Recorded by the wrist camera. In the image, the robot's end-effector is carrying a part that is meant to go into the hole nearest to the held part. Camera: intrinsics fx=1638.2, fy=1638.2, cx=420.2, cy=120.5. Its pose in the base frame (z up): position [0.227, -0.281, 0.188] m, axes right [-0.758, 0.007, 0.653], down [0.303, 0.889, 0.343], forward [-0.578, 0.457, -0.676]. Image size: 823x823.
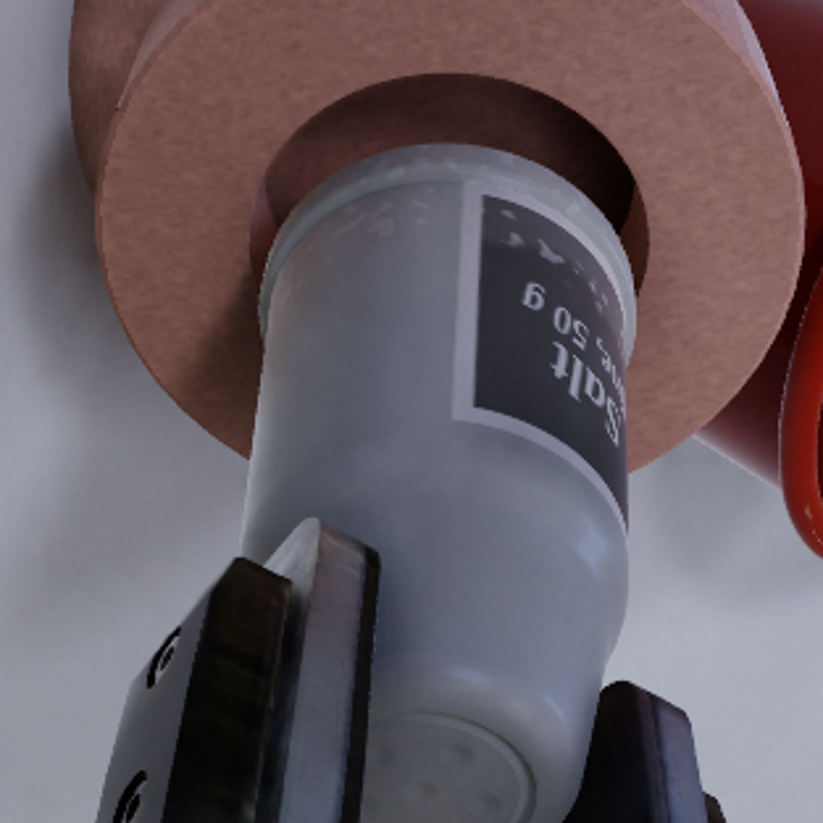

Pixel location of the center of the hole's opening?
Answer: [448, 249]
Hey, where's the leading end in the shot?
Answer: [448, 297]
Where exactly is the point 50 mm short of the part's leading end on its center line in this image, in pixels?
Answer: [431, 598]
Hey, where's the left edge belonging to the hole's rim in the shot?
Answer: [248, 246]
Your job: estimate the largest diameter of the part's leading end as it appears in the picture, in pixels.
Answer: 368 px
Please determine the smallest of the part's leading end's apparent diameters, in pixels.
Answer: 300 px
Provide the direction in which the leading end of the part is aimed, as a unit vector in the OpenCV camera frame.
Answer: [0.05, -0.49, 0.87]
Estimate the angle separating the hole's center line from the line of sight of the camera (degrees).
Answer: 34°
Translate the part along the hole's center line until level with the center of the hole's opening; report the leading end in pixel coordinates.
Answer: [448, 290]
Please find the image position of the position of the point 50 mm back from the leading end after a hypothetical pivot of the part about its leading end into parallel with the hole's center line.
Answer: [443, 597]
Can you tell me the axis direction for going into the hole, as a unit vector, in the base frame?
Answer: [-0.67, -0.04, -0.74]
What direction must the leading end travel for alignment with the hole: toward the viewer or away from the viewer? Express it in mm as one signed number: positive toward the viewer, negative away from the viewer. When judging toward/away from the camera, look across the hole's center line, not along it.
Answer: 6.1
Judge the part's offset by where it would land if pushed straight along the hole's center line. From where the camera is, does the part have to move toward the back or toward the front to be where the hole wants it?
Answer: front
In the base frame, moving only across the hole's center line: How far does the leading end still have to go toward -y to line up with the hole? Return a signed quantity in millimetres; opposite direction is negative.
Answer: 6.1
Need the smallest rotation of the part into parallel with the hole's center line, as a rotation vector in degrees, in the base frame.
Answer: [0, -1, 0]
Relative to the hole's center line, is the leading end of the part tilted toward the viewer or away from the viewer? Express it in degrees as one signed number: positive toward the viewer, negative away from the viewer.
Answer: 0
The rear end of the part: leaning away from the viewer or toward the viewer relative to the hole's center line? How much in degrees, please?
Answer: 0°
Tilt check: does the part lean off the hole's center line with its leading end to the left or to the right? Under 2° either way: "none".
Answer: none
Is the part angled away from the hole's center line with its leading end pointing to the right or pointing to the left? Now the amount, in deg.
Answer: right, 1°
